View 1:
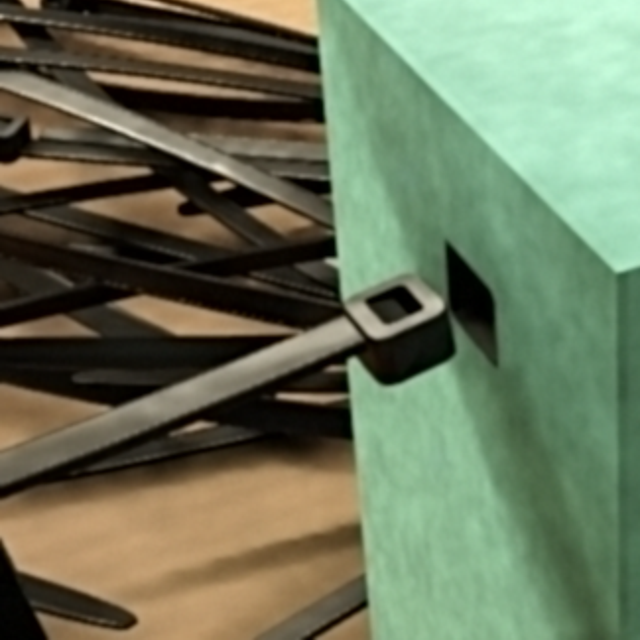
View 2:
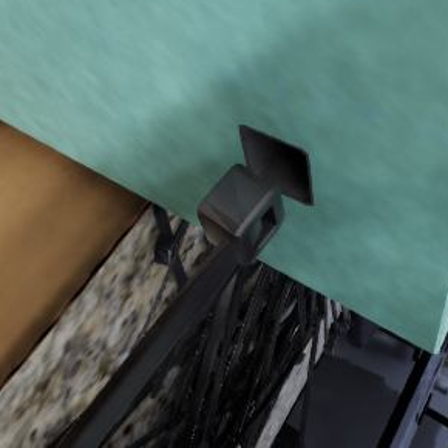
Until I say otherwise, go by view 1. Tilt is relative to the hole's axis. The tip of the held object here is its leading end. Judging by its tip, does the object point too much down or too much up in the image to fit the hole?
up

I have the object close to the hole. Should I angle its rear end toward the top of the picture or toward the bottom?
Top
